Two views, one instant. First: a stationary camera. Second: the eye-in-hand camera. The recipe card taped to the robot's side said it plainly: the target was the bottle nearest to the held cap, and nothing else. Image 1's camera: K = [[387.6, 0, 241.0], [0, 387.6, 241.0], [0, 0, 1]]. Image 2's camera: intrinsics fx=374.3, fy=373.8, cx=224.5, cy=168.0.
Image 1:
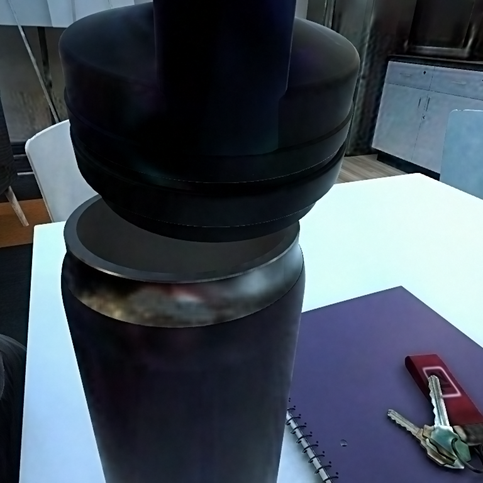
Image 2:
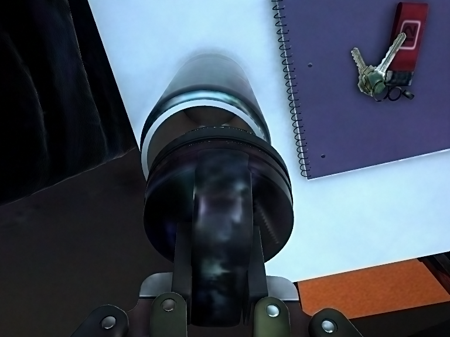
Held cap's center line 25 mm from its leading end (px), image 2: (218, 208)
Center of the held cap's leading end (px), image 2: (219, 179)
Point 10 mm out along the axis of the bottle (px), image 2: (204, 168)
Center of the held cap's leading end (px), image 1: (211, 168)
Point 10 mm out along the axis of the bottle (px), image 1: (185, 188)
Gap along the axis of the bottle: 17.7 mm
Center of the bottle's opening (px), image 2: (205, 162)
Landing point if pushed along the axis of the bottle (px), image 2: (219, 167)
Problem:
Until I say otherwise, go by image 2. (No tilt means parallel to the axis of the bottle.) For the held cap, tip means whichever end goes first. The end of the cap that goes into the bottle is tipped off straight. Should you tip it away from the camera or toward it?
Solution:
away
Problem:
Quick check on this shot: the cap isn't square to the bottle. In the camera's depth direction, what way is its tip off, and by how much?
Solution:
Toward the camera, 13.0°
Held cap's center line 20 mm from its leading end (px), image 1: (212, 106)
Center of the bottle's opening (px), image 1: (186, 215)
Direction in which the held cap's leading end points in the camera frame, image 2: [-0.01, -0.59, 0.81]
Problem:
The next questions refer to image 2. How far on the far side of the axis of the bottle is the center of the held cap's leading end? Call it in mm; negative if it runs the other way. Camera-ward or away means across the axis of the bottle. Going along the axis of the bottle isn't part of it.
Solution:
+2.7
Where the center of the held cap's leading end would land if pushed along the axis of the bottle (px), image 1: (211, 218)
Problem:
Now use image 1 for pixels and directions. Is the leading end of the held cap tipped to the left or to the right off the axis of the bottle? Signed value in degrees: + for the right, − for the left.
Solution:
-0.5
